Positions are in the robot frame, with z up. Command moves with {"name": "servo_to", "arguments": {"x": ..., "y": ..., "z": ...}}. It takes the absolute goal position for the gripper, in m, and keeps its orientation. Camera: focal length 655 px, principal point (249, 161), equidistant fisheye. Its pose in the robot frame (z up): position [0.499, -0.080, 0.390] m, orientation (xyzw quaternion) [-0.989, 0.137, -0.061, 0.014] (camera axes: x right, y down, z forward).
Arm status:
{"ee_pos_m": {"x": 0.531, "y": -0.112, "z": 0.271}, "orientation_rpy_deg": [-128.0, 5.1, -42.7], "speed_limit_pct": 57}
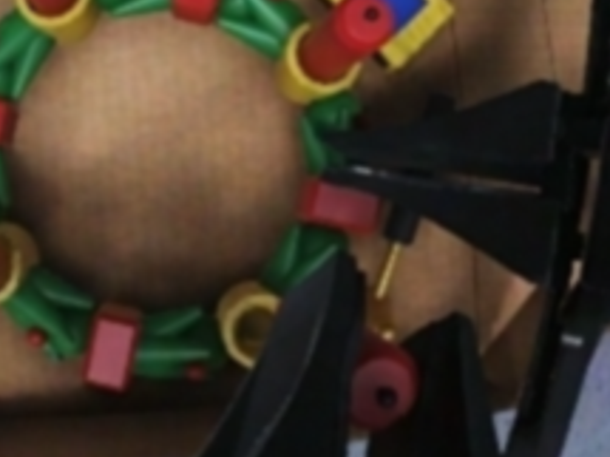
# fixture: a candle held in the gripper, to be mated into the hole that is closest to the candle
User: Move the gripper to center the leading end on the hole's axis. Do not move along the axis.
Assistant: {"name": "servo_to", "arguments": {"x": 0.523, "y": -0.120, "z": 0.271}}

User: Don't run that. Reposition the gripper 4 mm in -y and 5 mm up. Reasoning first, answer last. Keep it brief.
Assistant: Now at {"x": 0.531, "y": -0.112, "z": 0.271}
Move by {"x": 0.000, "y": -0.004, "z": 0.005}
x: 0.531 + 0.000 = 0.531
y: -0.112 - 0.004 = -0.116
z: 0.271 + 0.005 = 0.276
Final answer: {"name": "servo_to", "arguments": {"x": 0.531, "y": -0.116, "z": 0.276}}
